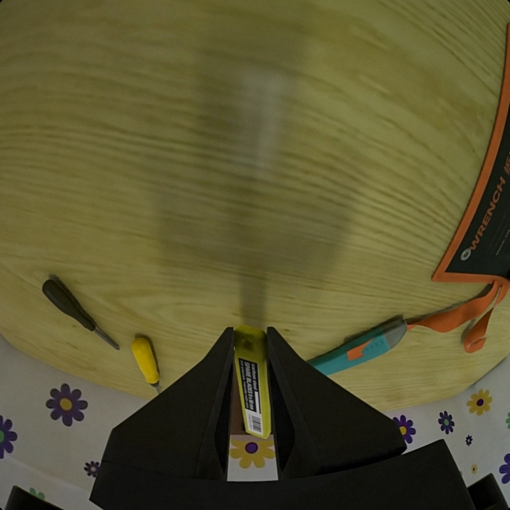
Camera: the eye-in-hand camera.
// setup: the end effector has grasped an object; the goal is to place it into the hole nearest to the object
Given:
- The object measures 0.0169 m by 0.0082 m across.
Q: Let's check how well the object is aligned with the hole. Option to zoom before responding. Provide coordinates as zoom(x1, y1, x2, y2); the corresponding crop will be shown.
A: zoom(210, 370, 310, 470)
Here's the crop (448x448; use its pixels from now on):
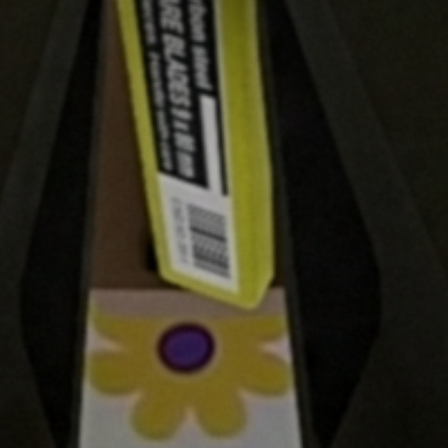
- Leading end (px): (216, 277)
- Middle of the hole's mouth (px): (193, 246)
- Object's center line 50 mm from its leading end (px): (202, 117)
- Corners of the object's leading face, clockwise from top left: (180, 242), (274, 275), (255, 313), (159, 278)
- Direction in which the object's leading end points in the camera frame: [0.05, 0.92, 0.39]
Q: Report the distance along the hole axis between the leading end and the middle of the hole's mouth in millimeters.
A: Hard to tell from nearly end-on: roughly 0 to 9 mm. A look from the side would settle it.
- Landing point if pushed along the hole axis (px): (217, 282)
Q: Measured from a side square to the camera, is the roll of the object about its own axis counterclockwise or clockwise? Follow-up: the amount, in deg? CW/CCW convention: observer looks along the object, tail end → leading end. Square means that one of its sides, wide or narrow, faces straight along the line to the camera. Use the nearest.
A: Clockwise, 29 degrees
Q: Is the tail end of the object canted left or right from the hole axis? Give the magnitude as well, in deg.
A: Left, 1 degree
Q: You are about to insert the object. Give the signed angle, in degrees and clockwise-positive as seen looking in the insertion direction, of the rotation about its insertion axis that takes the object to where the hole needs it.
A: -25°
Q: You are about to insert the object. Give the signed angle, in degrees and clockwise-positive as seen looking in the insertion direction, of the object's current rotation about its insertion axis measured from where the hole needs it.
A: +25°
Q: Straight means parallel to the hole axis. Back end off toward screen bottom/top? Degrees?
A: Toward screen top, 13°
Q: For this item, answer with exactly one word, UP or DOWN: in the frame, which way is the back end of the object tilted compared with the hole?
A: UP
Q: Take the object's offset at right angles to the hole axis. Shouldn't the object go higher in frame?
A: Yes
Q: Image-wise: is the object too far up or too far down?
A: Too far down
